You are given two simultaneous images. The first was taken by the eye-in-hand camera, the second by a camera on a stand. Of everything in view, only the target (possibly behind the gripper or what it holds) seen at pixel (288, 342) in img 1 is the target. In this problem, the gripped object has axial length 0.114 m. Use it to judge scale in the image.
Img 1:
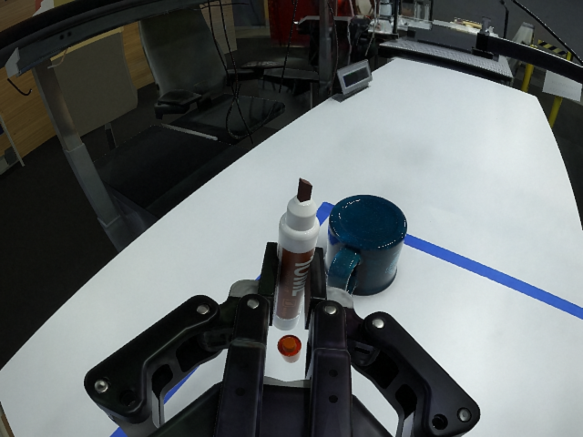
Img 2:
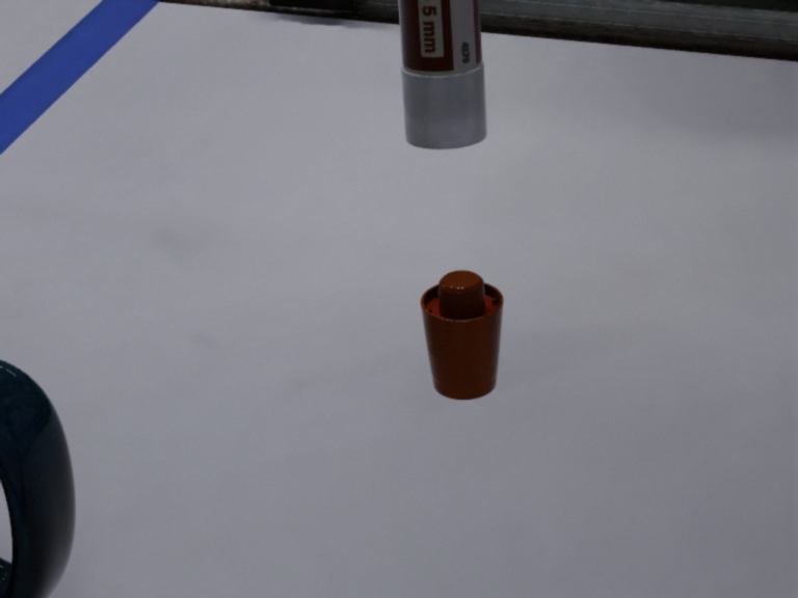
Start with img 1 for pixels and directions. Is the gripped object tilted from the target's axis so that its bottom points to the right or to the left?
Left
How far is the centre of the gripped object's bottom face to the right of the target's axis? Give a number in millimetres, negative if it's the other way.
0.5
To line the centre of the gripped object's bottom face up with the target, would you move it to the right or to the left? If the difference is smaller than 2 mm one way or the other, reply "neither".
neither
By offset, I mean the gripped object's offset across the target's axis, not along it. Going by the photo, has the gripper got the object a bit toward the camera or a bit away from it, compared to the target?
A bit away from the camera, 2.1 mm.
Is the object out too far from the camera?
Yes
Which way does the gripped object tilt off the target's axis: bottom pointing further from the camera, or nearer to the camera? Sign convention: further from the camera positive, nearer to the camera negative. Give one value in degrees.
3
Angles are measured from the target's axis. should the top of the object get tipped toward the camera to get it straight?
no
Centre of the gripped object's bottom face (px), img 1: [285, 318]
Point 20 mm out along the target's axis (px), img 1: [286, 331]
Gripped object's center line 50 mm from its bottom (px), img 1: [291, 277]
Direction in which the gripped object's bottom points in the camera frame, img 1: [-0.09, 0.71, 0.70]
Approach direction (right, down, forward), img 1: [0.07, 0.73, 0.68]
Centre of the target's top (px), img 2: [461, 279]
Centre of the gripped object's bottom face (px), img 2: [446, 137]
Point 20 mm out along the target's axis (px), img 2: [458, 201]
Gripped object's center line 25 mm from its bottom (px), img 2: [440, 26]
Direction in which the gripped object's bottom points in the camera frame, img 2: [0.06, 0.93, 0.36]
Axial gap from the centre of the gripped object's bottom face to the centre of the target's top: 36.1 mm
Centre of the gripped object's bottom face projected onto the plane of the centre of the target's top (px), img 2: [452, 280]
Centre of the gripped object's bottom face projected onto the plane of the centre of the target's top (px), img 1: [289, 340]
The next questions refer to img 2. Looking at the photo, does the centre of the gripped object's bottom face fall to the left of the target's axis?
Yes
